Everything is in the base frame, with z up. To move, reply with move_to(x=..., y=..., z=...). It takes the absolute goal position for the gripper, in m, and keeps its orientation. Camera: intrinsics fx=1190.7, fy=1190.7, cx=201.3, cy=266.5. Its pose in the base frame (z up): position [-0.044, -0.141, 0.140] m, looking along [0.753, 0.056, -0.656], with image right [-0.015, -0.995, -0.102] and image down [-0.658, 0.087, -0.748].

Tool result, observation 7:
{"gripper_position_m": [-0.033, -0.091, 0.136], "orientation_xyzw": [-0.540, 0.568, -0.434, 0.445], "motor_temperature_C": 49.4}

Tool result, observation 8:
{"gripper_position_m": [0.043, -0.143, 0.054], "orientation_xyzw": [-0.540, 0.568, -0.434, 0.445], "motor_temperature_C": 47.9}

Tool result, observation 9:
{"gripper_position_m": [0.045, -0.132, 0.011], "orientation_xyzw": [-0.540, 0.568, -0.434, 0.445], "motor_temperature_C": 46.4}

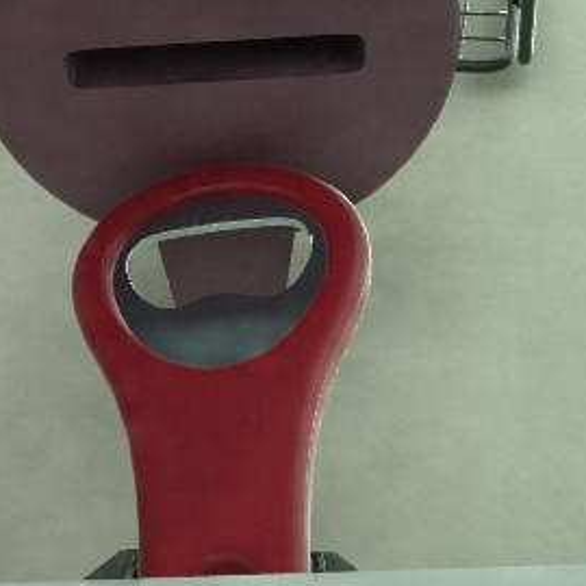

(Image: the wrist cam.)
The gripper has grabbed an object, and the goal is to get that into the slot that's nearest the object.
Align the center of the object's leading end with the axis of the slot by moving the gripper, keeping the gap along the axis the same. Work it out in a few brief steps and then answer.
Now at [0.045, -0.132, 0.011]
Move by [0.000, -0.001, 0.022]
x: 0.045 + 0.000 = 0.045
y: -0.132 - 0.001 = -0.133
z: 0.011 + 0.022 = 0.033
Answer: move_to(x=0.045, y=-0.133, z=0.033)
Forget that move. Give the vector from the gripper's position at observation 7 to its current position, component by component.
[0.078, -0.041, -0.125]
